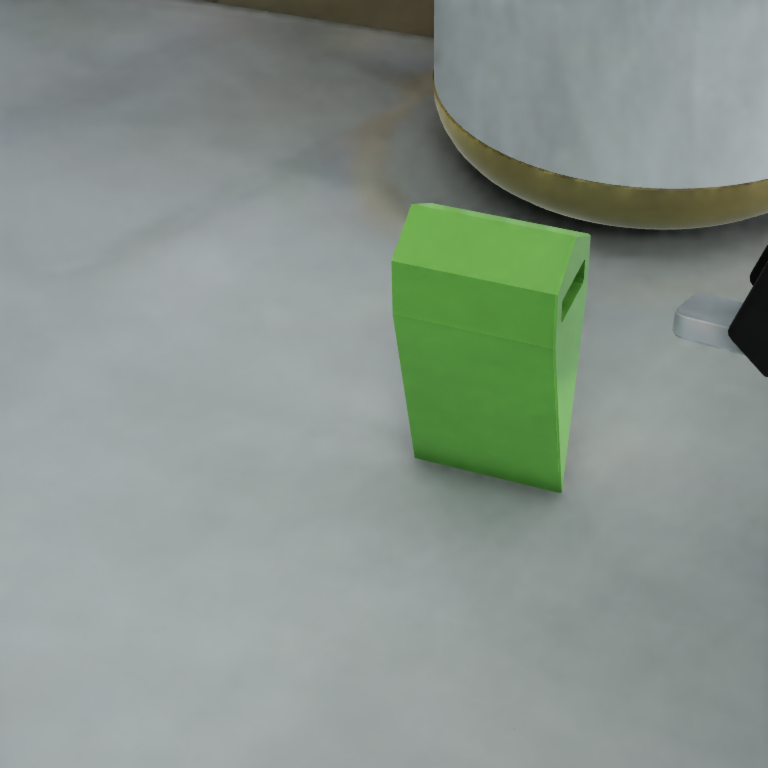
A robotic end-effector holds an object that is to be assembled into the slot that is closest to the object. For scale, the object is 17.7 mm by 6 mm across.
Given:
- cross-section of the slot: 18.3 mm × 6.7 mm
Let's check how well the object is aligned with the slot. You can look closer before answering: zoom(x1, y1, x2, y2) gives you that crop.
zoom(518, 190, 768, 440)
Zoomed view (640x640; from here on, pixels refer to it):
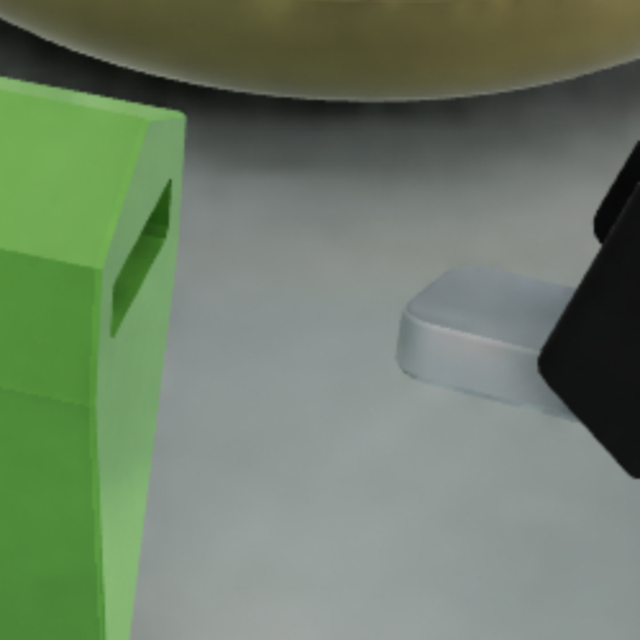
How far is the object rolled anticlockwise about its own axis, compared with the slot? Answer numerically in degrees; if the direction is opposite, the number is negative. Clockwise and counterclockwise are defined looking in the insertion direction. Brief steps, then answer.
Across its leading end, its midline runs from (415, 346) to (424, 283)
Matched to the slot, that would run from (418, 342) to (421, 287)
So it's rolled about 16° clockwise
Final answer: -16
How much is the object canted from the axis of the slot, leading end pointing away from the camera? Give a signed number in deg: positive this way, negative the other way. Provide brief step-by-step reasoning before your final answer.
Leading end at (420, 315)
10 mm back along its center line: (526, 341)
If it were straight, that would be at (530, 337)
The difference has a component of 2.0 px nearer to the camera
At about 1.45 px/mm, that's 2.0 / 1.45 = 1.4 mm
Its rear end leans asin(1.4 / 10) = 8° that way, so its leading end points further from the camera
Final answer: +8
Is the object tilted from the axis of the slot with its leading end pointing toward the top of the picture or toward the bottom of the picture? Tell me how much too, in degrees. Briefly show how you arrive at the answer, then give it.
Leading end at (420, 315)
10 mm back along its center line: (526, 341)
If it were straight, that would be at (530, 337)
The difference has a component of 4.6 px toward the bottom of the picture
At about 11.33 px/mm, that's 4.6 / 11.33 = 0.4 mm
Its rear end leans asin(0.4 / 10) = 2° that way, so its leading end points toward the top of the picture
Final answer: 2° up
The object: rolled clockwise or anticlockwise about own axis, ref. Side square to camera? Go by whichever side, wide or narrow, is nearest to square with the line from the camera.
Anticlockwise
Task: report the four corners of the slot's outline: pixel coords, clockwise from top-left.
(172, 175), (168, 234), (110, 344), (113, 284)
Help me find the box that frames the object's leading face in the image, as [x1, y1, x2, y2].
[385, 263, 454, 367]
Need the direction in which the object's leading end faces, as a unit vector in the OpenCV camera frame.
[-0.87, -0.25, 0.42]
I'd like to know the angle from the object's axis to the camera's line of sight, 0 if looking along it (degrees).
74
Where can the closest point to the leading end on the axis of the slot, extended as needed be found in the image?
(420, 316)
